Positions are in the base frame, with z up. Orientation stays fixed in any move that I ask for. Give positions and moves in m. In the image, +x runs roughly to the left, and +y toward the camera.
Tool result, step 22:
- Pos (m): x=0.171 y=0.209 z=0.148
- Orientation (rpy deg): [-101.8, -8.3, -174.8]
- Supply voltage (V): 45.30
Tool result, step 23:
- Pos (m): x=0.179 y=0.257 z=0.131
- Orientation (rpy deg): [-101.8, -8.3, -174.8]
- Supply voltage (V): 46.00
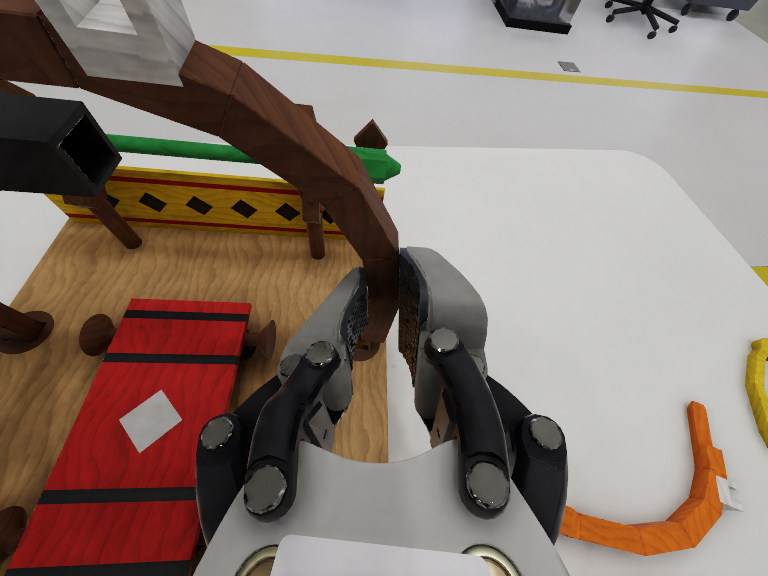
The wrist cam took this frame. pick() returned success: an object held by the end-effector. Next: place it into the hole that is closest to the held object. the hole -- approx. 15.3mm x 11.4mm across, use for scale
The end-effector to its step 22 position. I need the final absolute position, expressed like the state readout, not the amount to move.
x=0.171 y=0.209 z=0.148
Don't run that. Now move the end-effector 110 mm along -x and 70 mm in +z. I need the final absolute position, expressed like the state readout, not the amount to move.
x=0.069 y=0.257 z=0.201
